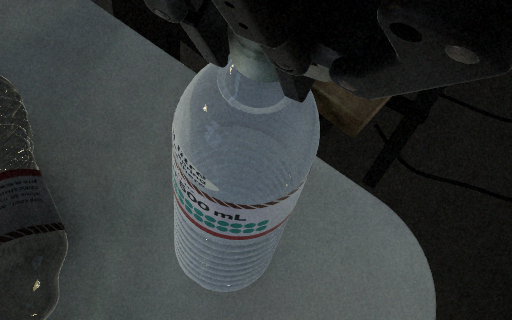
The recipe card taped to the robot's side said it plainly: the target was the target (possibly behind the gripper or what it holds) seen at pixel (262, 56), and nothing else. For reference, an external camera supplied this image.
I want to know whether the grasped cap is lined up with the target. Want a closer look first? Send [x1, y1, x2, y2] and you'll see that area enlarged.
[170, 10, 310, 150]
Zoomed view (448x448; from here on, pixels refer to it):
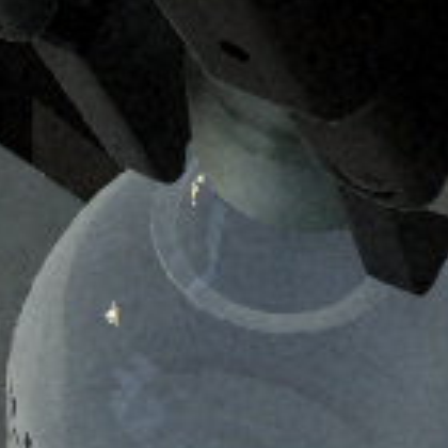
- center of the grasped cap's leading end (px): [315, 126]
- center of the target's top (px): [294, 149]
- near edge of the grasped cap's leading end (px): [296, 231]
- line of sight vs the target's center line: 40 degrees
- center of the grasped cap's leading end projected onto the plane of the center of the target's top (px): [311, 144]
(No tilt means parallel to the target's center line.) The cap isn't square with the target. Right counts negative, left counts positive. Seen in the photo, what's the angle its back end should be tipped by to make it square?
-7°
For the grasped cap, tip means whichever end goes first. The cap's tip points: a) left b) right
b
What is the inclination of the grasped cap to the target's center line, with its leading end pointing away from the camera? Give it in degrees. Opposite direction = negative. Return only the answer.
6
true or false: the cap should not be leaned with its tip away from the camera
true
